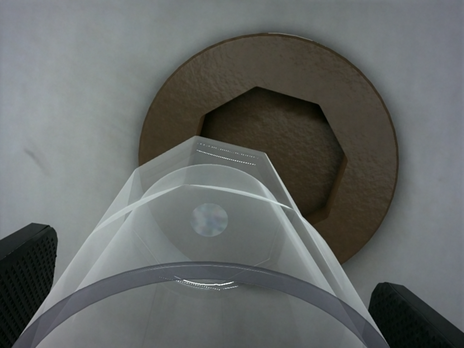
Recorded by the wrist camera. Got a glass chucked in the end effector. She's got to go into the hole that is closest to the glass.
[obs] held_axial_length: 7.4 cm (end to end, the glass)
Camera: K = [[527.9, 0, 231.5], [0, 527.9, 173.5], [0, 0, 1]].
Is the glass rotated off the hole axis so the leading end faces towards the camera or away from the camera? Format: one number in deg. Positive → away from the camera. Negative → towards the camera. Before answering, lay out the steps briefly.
Leading end at (209, 217)
50 mm back along its center line: (205, 337)
If it were straight, that would be at (170, 306)
The difference has a component of 21.5 px away from the camera
At about 4.52 px/mm, that's 21.5 / 4.52 = 4.8 mm
Its tail end leans asin(4.8 / 50) = 6° that way, so its leading end points towards the camera
Answer: -6

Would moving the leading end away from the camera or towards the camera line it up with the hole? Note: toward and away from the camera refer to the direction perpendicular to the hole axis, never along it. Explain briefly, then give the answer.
Leading end at (209, 217), hole at (265, 167)
Gap along the axis ≈ 27.2 mm
Pushed straight in, it lands at (221, 189)
Its miss has a component of 34.1 px away from the camera
Scale that way ≈ 2.91 px/mm
Offset = 34.1 / 2.91 = 11.7 mm
Answer: Towards

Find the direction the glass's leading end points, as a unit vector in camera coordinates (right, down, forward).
[-0.03, -0.39, 0.92]

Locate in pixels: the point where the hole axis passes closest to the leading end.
(260, 192)
